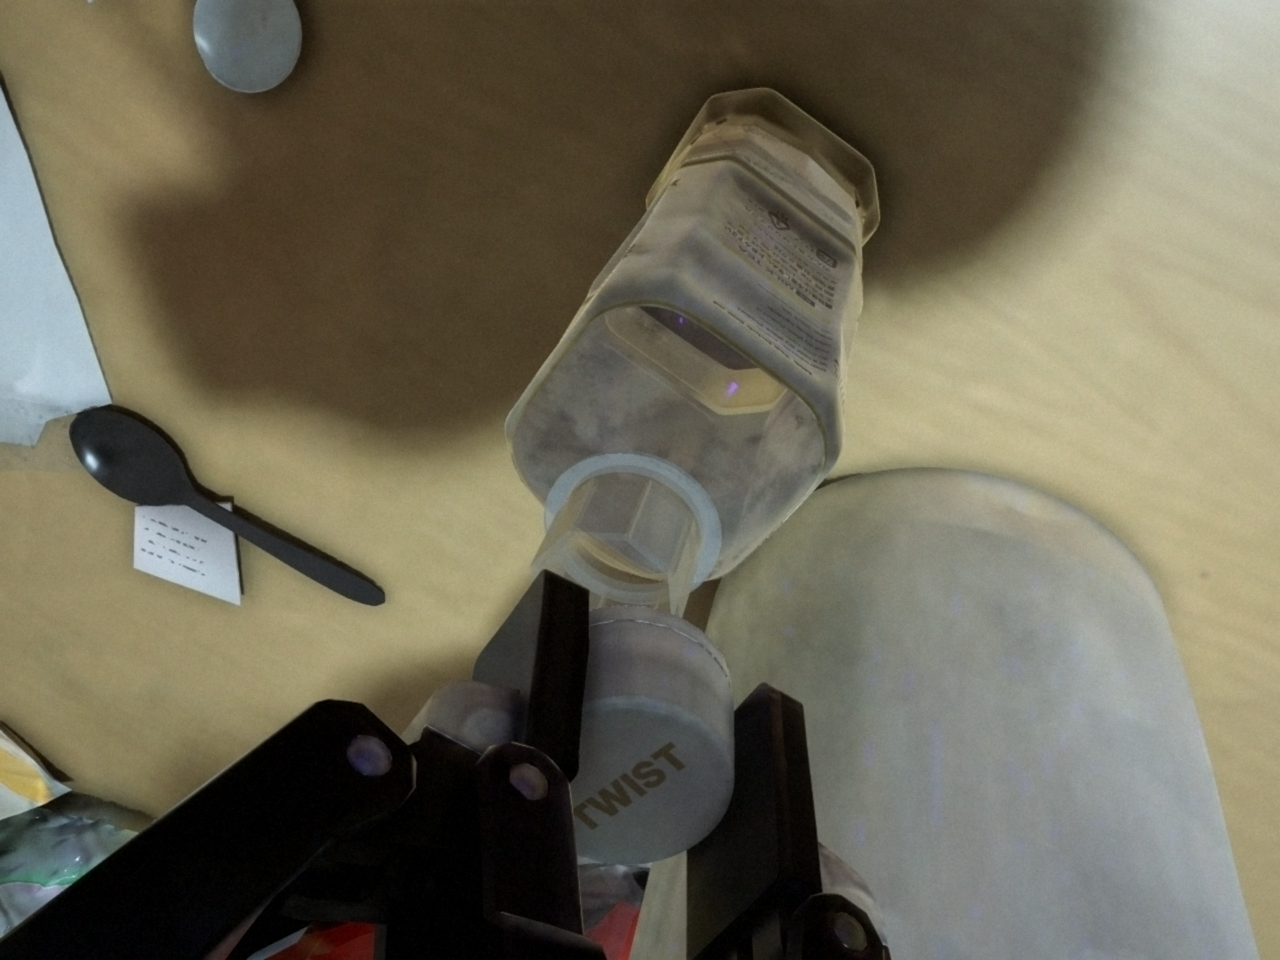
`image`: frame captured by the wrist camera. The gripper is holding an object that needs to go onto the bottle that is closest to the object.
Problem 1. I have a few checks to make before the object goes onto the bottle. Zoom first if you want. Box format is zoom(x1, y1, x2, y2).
zoom(450, 350, 940, 840)
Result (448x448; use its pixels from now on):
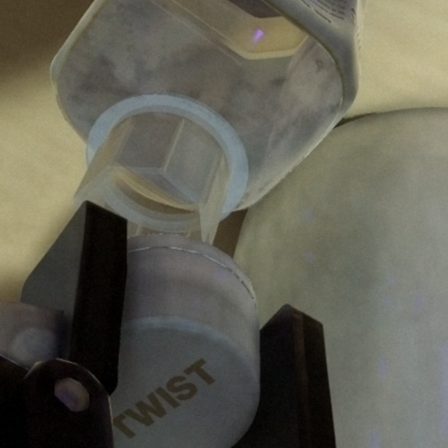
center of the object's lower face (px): [160, 314]
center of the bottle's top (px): [141, 224]
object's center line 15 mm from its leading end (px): [161, 373]
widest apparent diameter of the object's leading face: 193 px
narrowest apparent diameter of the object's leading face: 154 px
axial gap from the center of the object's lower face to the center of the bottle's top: 22.6 mm
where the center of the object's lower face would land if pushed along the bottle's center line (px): [187, 234]
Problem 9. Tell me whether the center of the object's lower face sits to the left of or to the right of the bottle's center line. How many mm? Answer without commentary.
8.5 mm right
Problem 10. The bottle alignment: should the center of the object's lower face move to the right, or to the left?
left
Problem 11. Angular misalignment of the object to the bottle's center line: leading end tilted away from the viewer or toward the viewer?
away
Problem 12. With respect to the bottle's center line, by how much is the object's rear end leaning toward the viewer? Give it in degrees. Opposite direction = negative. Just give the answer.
+7.0
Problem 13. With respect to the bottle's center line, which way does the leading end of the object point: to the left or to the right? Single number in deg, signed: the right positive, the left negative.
-11.6
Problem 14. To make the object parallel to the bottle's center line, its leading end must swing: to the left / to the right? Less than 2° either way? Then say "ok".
right
